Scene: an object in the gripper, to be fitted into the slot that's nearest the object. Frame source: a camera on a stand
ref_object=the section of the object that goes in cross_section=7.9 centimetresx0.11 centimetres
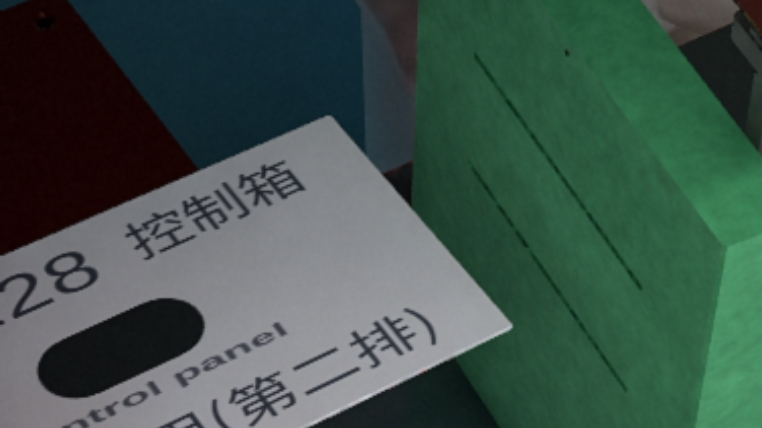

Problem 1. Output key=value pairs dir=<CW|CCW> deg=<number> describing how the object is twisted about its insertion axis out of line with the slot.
dir=CCW deg=5

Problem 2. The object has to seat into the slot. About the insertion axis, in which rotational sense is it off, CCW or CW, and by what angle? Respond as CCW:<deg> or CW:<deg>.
CCW:5

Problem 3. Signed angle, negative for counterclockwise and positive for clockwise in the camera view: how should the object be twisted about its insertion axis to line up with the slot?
5°

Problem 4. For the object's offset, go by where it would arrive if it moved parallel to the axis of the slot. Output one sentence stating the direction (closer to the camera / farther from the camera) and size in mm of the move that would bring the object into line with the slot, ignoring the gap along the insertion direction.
Move it 4.6 mm farther from the camera.

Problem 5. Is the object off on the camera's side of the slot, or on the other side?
the camera's side

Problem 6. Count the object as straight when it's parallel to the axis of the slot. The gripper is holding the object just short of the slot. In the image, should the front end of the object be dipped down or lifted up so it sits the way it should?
down

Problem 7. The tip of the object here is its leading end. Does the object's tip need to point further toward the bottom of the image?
Yes

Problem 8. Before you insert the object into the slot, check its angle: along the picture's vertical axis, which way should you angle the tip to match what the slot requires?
Down

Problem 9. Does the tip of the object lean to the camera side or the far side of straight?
It leans to the far side, by 2°.
